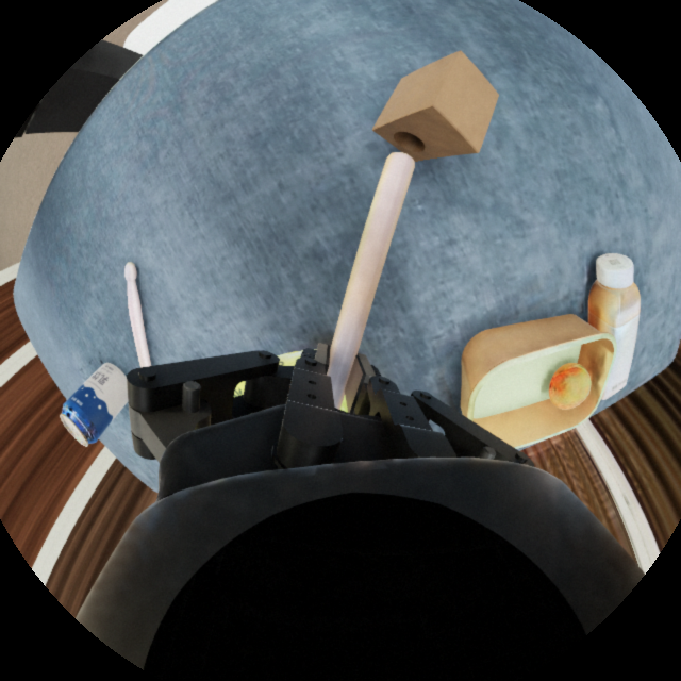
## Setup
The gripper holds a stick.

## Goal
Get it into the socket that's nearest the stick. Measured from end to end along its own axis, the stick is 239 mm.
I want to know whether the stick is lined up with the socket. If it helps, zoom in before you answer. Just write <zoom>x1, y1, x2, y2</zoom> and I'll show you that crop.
<zoom>330, 120, 460, 250</zoom>
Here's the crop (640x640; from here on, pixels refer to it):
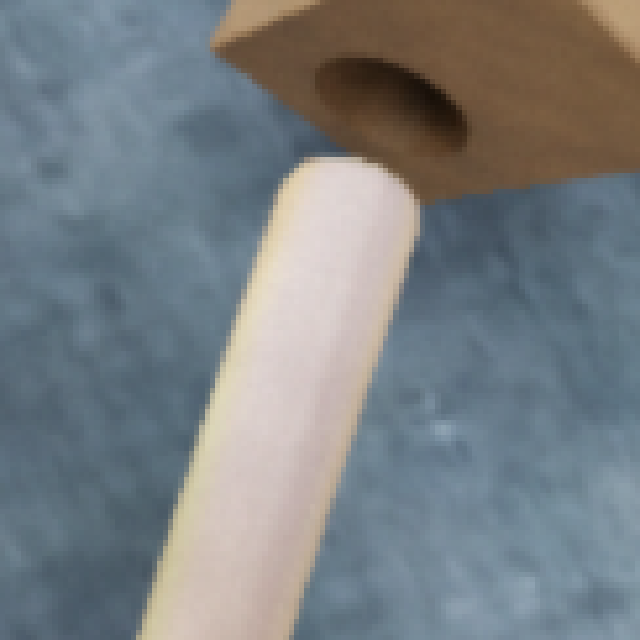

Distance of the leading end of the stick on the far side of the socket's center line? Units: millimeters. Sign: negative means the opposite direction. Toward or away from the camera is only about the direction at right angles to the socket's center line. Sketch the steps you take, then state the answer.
Leading end at (359, 176), socket at (391, 108)
Gap along the axis ≈ 8.2 mm
Pushed straight in, it lands at (386, 121)
Its miss has a component of 14.9 px to the far side
Scale that way ≈ 4.45 px/mm
Offset = 14.9 / 4.45 = 3.3 mm
Answer: 3.3

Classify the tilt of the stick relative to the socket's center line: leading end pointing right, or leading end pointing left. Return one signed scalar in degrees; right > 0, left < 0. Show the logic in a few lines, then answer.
Leading end at (359, 176)
30 mm back along its center line: (286, 420)
If it were straight, that would be at (252, 402)
The difference has a component of 39.5 px right
At about 9.8 px/mm, that's 39.5 / 9.8 = 4.0 mm
Its back end leans asin(4.0 / 30) = 8° that way, so its leading end points left
Answer: -8

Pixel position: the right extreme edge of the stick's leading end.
(417, 196)

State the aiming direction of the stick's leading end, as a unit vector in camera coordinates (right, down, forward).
[0.28, -0.91, -0.30]

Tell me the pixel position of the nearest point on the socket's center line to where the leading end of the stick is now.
(364, 163)

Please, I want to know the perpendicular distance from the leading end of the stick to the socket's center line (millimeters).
3.4
